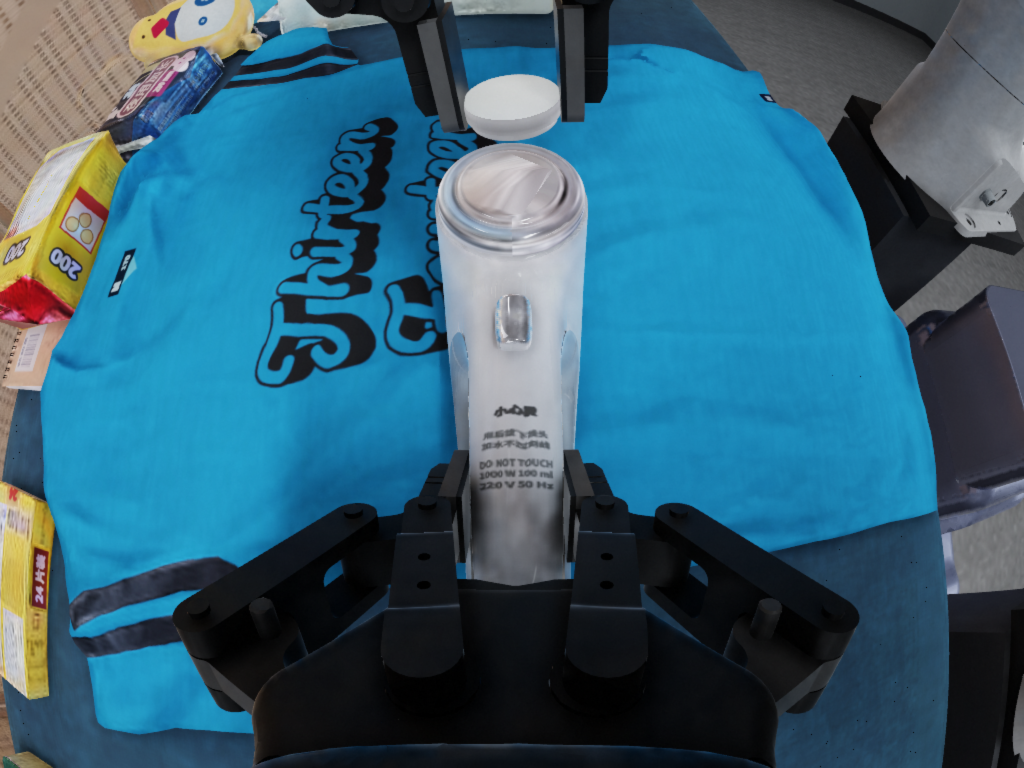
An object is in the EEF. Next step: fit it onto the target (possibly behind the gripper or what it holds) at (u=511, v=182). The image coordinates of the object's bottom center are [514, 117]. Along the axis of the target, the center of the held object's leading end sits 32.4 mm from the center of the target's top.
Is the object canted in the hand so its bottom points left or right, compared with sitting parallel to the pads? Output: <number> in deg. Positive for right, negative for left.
0
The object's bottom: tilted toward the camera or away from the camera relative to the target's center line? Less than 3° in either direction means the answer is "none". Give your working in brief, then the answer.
Bottom at [514, 117]
10 mm back along its center line: [511, 90]
If it were straight, that would be at [514, 91]
The difference has a component of 1.3 px away from the camera
At about 1.72 px/mm, that's 1.3 / 1.72 = 0.8 mm
Its top leans asin(0.8 / 10) = 5° that way, so its bottom points toward the camera
So: Toward
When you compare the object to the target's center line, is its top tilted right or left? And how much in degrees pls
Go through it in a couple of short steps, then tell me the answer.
Bottom at [514, 117]
10 mm back along its center line: [511, 90]
If it were straight, that would be at [514, 91]
The difference has a component of 3.1 px left
At about 3.36 px/mm, that's 3.1 / 3.36 = 0.9 mm
Its top leans asin(0.9 / 10) = 5° that way, so its bottom points right
So: Left, 5°
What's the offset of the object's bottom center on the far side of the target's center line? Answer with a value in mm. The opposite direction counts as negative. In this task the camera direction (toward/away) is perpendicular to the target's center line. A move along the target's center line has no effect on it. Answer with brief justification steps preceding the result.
Bottom at [514, 117], target at [511, 182]
Gap along the axis ≈ 32.4 mm
Pushed straight on, it lands at [515, 187]
Its miss has a component of 5.2 px toward the camera
Scale that way ≈ 1.86 px/mm
Offset = 5.2 / 1.86 = 2.8 mm
So: -2.8
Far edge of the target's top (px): [510, 148]
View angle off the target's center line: 46°
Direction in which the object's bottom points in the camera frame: [0.10, 0.43, 0.90]
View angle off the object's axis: 58°
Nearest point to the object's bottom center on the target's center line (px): [509, 112]
